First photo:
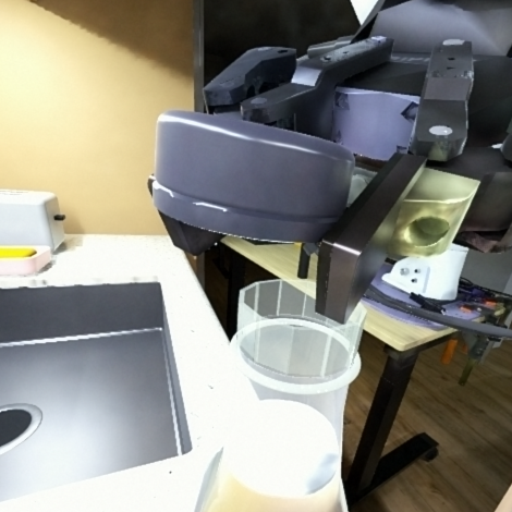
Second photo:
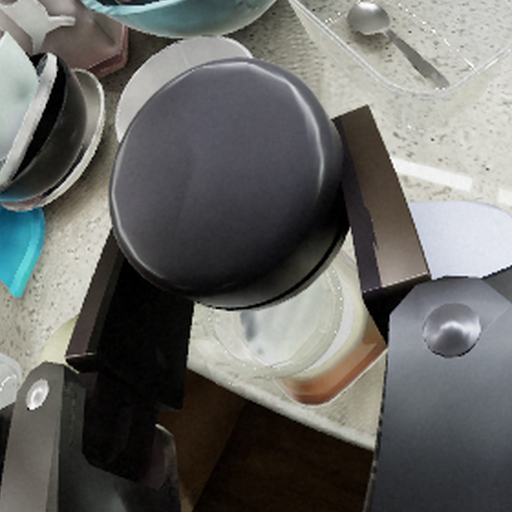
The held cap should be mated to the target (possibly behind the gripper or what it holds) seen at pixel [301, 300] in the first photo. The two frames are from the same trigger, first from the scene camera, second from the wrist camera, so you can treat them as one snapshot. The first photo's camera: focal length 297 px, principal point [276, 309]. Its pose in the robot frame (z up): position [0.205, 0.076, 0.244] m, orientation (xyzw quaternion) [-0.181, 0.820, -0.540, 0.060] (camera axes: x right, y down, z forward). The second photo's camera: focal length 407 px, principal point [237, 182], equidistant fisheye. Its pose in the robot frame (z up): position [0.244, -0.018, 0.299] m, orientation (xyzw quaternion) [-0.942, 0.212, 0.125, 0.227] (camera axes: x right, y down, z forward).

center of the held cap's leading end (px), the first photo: [252, 214]
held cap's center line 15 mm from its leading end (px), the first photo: [262, 136]
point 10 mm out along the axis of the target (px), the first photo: [306, 264]
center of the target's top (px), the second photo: [250, 296]
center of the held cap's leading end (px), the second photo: [243, 195]
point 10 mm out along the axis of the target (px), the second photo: [235, 290]
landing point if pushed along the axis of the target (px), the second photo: [274, 229]
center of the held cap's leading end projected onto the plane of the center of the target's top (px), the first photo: [246, 305]
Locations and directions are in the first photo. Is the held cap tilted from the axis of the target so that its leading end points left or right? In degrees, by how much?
left, 5°
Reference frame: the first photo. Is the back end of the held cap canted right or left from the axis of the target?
right
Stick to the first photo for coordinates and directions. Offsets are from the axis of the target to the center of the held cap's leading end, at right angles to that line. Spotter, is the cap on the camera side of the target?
Yes
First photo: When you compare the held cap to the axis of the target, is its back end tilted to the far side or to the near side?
near side
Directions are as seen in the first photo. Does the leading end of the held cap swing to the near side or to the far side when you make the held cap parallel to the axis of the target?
near side
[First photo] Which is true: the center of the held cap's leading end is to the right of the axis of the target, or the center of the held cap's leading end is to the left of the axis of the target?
left
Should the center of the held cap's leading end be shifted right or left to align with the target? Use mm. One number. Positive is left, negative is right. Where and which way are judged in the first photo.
-14.1
